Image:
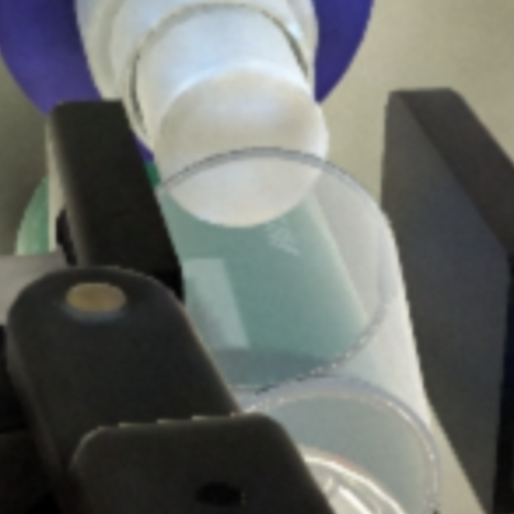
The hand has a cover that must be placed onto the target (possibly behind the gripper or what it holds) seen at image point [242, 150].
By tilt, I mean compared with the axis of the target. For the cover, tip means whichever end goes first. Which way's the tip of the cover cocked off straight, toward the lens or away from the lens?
Toward
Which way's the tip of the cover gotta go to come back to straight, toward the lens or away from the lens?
Away
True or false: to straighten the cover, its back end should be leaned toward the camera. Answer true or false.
true
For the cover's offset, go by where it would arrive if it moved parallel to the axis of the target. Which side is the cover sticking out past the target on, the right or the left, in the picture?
left
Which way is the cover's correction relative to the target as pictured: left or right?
Right
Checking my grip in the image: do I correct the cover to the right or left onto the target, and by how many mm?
Right, 3 mm
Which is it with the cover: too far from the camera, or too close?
Too far from the camera, 2 mm.
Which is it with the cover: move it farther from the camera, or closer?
Move it closer to the camera, 2 mm.
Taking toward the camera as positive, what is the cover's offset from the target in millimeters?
-2 mm
